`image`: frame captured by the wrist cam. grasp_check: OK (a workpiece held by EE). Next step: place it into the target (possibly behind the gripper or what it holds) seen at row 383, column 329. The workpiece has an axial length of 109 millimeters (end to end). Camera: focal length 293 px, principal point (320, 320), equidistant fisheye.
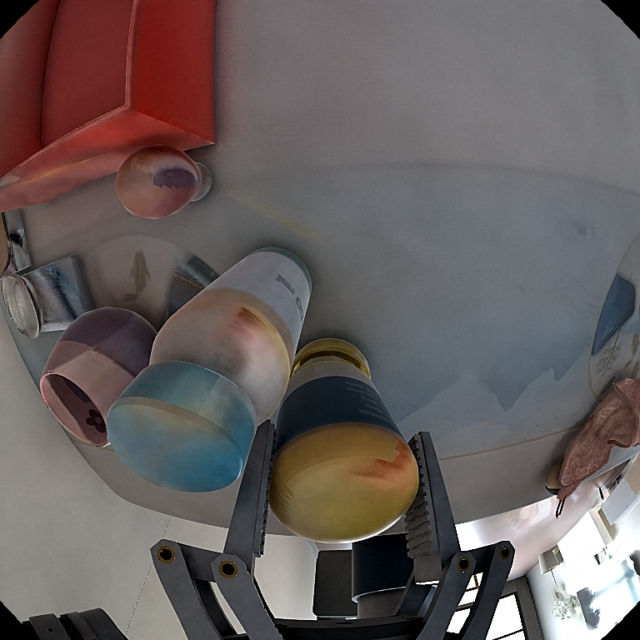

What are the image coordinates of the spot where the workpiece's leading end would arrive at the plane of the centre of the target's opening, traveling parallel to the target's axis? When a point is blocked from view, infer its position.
(327, 380)
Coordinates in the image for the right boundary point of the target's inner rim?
(367, 384)
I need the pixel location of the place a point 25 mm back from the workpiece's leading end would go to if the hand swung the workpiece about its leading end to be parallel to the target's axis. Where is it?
(325, 416)
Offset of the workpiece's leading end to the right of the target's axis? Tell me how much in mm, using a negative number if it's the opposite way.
-1.5
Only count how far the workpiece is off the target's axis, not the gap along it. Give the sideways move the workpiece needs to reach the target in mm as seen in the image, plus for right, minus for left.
+1.5 mm
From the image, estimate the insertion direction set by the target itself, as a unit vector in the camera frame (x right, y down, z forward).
[0.06, -0.41, 0.91]
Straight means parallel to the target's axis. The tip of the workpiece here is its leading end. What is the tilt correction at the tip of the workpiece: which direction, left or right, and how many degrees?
Right, 6°
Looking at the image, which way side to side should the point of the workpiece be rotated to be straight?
Right
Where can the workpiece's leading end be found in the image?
(326, 391)
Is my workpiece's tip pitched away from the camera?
Yes.
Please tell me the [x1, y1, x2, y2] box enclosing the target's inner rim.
[291, 350, 367, 411]
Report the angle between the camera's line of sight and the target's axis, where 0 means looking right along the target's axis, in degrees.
37 degrees
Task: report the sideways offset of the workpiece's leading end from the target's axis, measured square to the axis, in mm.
2.5 mm
